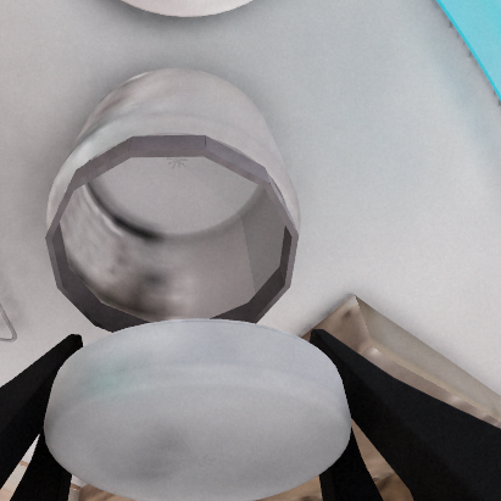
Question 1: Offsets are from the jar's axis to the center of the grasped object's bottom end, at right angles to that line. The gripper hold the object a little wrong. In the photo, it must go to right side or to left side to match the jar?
Left side

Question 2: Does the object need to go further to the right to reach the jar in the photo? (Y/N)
N

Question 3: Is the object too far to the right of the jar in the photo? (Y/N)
Y

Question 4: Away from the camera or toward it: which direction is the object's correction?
Toward the camera.

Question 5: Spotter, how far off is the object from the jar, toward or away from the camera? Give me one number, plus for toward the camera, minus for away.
-22.6 mm

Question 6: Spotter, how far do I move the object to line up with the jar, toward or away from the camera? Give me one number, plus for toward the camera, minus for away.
+22.6 mm
